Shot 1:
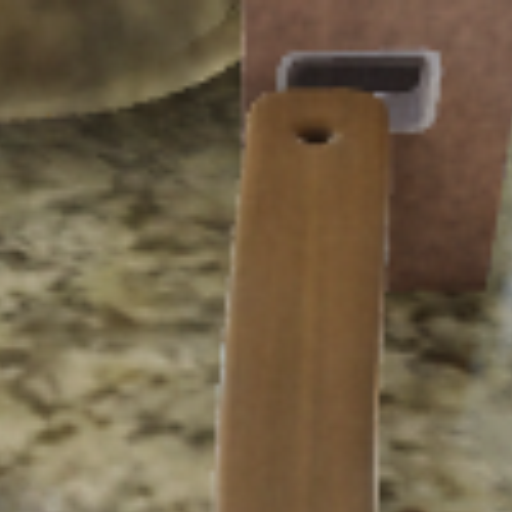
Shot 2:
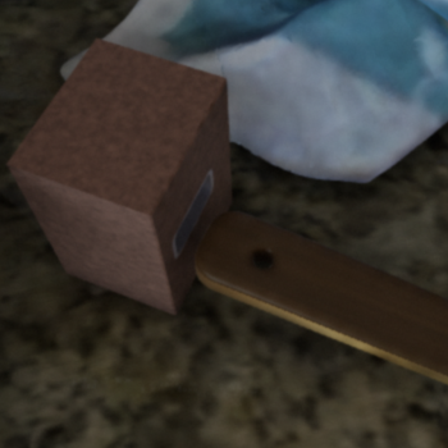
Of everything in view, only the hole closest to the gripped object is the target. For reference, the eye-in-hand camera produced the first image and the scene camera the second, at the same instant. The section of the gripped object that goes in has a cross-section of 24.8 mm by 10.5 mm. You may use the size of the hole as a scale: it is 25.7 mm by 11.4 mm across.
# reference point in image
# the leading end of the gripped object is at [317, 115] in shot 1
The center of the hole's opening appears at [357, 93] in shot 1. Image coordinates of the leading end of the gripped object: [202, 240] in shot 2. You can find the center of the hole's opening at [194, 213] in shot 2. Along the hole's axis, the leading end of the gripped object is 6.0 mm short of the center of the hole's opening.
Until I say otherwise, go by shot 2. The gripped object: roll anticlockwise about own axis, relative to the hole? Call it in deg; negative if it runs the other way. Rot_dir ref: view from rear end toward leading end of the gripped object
-1
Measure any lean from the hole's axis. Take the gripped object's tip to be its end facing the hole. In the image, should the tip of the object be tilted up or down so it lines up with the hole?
down
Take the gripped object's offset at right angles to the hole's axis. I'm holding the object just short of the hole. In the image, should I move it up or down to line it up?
up
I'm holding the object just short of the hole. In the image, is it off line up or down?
down
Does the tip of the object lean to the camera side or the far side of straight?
It leans to the camera side, by 4°.
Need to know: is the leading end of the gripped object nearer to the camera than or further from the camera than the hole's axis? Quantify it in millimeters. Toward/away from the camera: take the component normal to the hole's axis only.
nearer, 2.0 mm
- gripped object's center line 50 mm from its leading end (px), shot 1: [312, 261]
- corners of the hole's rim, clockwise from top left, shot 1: [287, 58], [433, 54], [425, 127], [284, 130]
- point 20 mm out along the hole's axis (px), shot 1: [359, 135]
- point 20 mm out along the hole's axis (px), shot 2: [254, 235]
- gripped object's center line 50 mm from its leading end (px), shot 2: [358, 304]
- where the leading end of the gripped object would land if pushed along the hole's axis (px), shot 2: [184, 234]
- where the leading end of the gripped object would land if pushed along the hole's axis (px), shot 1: [317, 102]
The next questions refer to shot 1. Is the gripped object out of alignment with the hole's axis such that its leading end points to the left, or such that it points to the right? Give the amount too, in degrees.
right, 1°
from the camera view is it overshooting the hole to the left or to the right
to the left
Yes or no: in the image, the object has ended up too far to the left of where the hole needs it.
Yes
